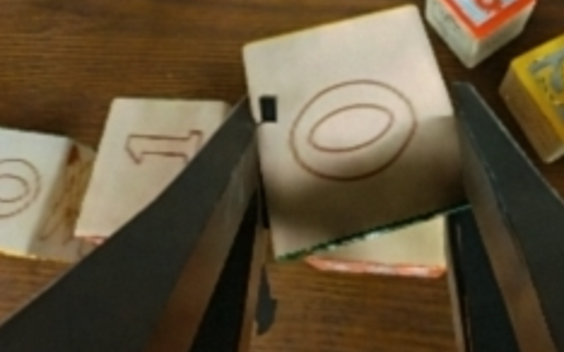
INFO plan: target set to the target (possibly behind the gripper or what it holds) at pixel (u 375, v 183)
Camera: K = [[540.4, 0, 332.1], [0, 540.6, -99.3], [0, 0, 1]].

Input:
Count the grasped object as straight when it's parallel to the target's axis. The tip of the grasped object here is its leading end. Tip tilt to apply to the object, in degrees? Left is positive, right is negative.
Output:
-4.8°
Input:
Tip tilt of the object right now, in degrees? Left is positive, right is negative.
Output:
+4.8°
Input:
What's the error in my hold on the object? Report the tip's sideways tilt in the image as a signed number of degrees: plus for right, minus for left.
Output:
-4.8°
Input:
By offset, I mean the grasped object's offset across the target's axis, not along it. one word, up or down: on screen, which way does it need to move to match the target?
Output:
down
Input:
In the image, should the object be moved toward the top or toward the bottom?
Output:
Bottom
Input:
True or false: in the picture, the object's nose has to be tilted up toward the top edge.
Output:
False
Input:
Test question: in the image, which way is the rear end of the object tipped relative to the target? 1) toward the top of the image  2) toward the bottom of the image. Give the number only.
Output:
2
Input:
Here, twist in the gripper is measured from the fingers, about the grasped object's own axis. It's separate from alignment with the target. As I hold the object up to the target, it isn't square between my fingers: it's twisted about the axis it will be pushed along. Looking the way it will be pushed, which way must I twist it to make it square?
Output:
Clockwise
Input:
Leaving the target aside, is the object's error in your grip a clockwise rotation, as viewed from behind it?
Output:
No
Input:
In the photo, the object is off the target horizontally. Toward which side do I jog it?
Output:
The right side
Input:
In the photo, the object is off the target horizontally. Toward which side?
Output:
The left side
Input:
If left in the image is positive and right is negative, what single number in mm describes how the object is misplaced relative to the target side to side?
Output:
+4.3 mm
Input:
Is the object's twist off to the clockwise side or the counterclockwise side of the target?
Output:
counterclockwise
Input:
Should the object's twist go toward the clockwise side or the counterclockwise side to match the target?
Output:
clockwise
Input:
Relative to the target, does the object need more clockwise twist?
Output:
Yes.
